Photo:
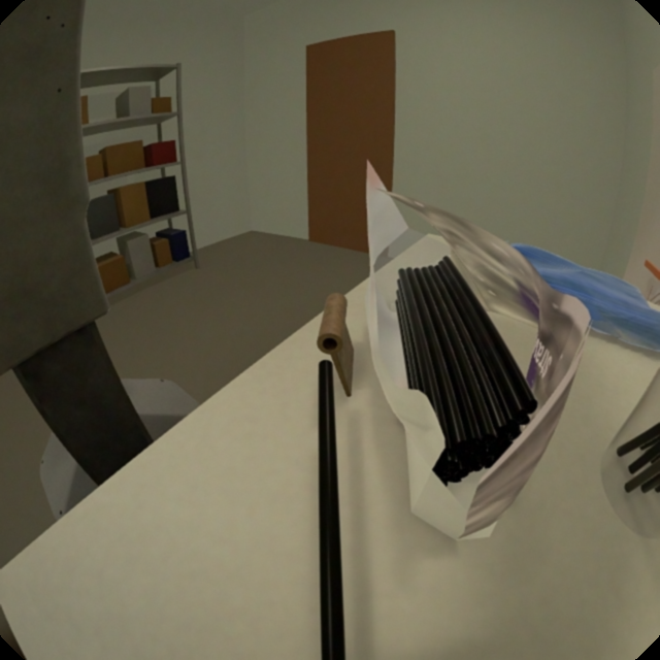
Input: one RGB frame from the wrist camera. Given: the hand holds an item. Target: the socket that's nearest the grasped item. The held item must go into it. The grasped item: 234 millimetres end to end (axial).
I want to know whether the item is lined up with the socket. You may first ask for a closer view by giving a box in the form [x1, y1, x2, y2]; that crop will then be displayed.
[260, 300, 370, 410]
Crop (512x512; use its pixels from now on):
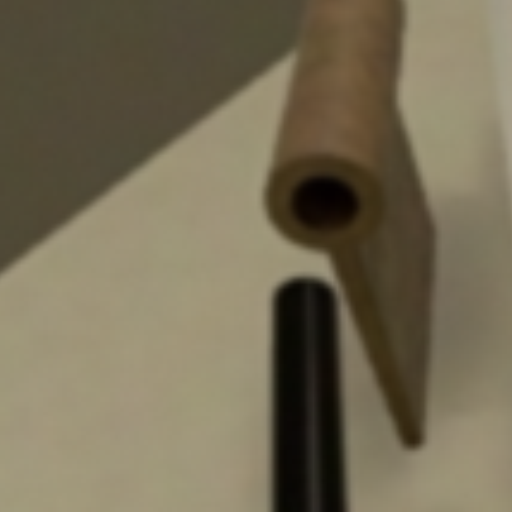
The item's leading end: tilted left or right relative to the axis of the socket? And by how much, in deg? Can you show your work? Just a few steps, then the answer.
Leading end at x=305, y=300
20 mm back along its center line: x=307, y=418
If it were straight, that would be at x=287, y=406
The difference has a component of 22.1 px right
At about 8.46 px/mm, that's 22.1 / 8.46 = 2.6 mm
Its back end leans asin(2.6 / 20) = 7° that way, so its leading end points left
So: 7° left
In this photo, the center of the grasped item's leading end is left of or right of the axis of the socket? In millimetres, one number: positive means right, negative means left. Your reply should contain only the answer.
-0.4
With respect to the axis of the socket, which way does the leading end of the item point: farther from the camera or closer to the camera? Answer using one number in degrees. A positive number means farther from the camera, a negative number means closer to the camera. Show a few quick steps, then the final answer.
If it were straight, the item would be seen about 40° from end-on
It's seen about 44° from end-on
Its back end leans 44 - 40 = 4° farther from the camera, so its leading end points closer to the camera
So: -4
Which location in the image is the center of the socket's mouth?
x=324, y=204
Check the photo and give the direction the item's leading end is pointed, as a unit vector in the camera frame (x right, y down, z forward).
[-0.03, -0.61, 0.79]
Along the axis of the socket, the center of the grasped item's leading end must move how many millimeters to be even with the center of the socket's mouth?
24.1 mm
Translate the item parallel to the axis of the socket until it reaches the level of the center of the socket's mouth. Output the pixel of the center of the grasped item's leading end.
x=323, y=194
